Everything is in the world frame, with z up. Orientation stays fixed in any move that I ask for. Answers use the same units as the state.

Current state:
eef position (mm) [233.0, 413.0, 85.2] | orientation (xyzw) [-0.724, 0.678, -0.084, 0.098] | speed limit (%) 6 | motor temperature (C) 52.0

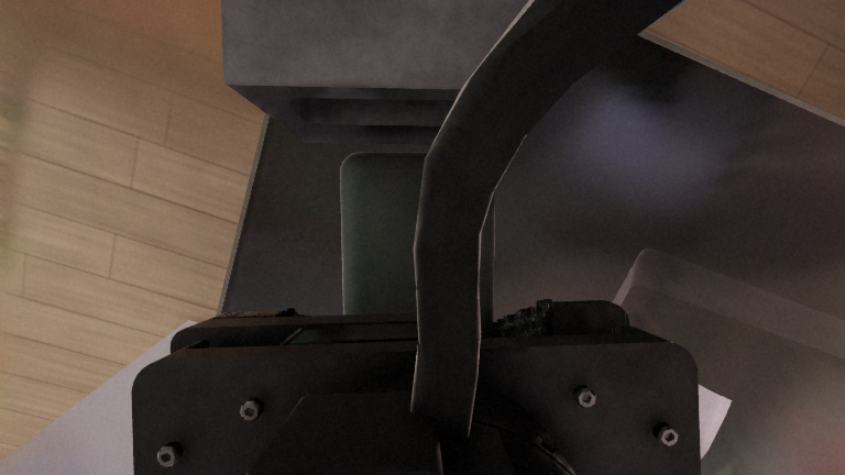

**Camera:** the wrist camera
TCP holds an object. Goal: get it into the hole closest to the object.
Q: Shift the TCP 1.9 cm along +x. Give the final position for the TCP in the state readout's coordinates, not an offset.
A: [252.0, 413.0, 85.2]
